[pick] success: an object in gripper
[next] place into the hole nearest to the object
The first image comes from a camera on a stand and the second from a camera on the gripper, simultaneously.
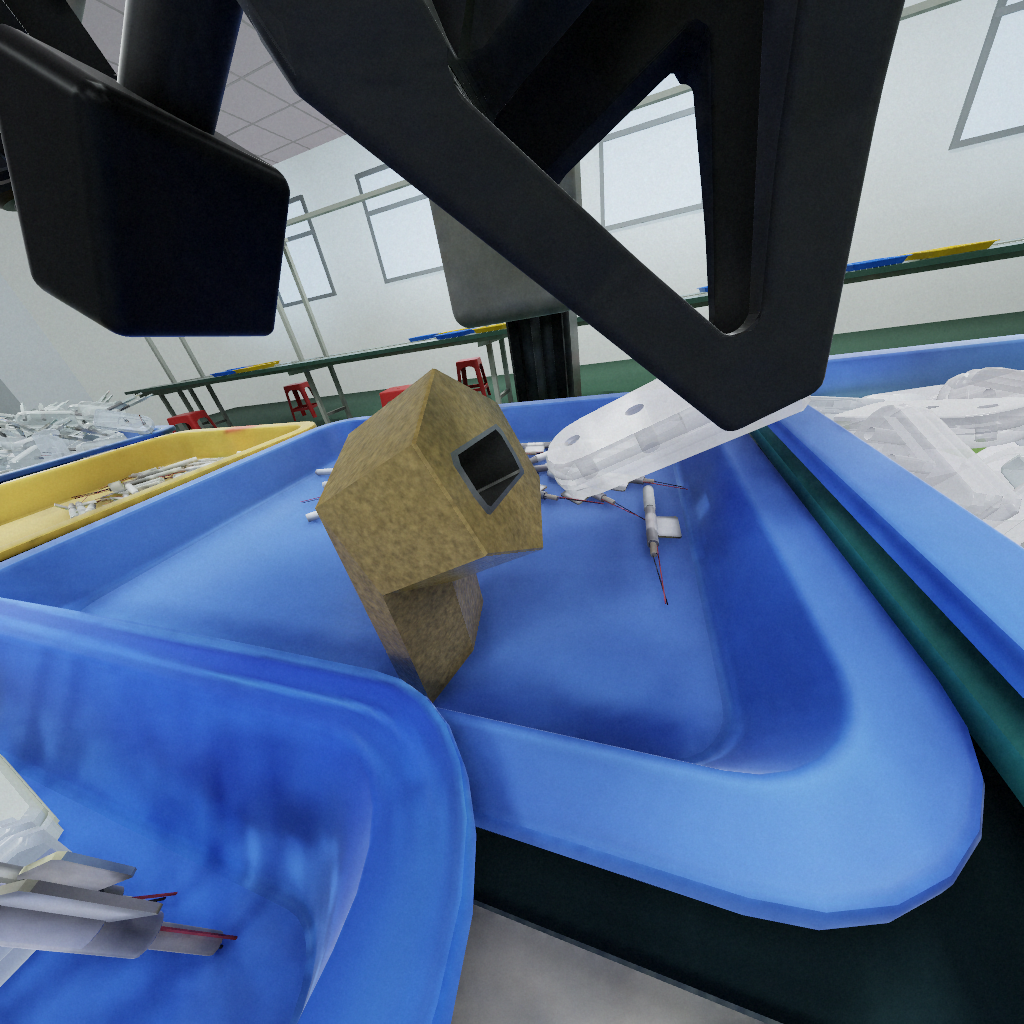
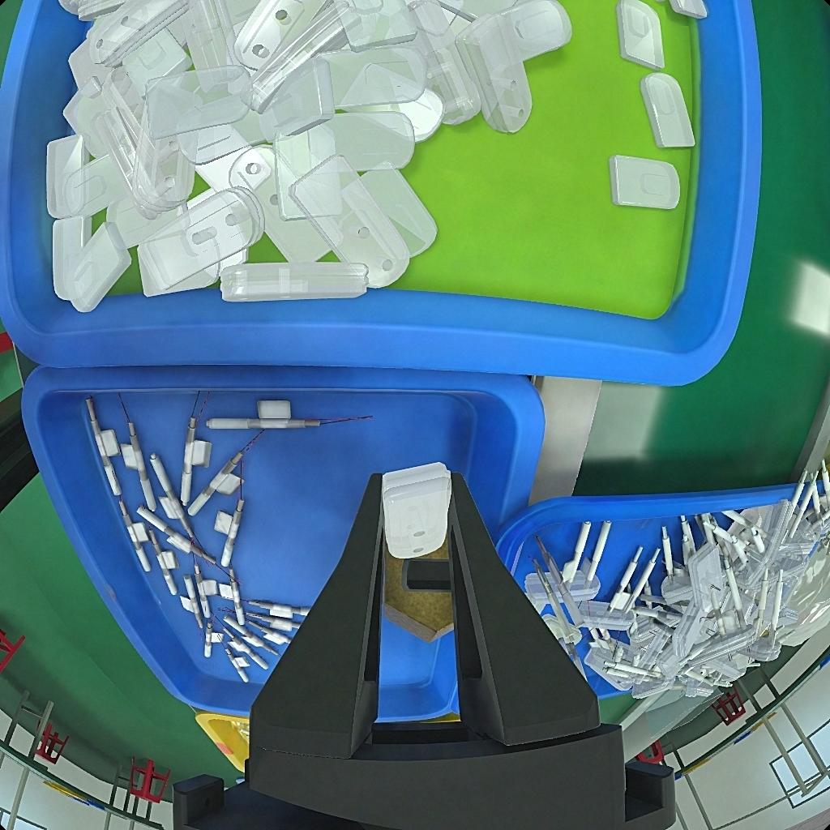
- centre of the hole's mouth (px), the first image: (493, 464)
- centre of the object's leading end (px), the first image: (553, 470)
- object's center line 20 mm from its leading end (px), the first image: (634, 433)
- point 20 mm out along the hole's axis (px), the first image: (572, 422)
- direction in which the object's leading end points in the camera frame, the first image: [-0.83, 0.36, 0.42]
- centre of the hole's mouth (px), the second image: (436, 575)
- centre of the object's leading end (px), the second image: (414, 546)
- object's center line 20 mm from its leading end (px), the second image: (415, 523)
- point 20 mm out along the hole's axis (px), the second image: (443, 558)
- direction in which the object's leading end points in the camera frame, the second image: [-0.01, 0.67, 0.74]
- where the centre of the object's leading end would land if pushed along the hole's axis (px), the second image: (413, 553)
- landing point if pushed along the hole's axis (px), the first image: (525, 484)
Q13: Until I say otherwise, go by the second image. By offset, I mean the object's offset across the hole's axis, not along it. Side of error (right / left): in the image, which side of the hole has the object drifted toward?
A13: Left
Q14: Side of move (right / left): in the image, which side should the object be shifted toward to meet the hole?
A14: Right
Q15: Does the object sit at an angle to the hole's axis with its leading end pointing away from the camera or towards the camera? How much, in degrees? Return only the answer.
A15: 0°
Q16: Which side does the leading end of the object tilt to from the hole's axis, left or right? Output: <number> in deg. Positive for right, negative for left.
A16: 4
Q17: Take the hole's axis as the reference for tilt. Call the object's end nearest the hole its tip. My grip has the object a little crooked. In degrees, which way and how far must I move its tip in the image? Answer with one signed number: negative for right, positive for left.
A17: 4°
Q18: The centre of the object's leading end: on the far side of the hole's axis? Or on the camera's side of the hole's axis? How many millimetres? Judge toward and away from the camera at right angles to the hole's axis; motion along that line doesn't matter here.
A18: 7 mm to the far side
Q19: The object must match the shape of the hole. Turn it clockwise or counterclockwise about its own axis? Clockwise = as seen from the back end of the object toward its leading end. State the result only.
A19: clockwise
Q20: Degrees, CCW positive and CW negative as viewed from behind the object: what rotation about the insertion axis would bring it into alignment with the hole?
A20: -15°
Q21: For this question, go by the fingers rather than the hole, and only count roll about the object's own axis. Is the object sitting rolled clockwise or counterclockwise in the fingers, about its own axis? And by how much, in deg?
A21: 13° counterclockwise
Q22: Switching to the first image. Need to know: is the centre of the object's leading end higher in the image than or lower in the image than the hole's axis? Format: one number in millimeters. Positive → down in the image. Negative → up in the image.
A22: 8
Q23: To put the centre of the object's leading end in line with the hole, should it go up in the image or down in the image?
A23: up
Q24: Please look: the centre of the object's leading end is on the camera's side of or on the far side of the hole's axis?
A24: far side
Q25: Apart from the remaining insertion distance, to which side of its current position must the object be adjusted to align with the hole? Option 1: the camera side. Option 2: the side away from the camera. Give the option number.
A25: 1
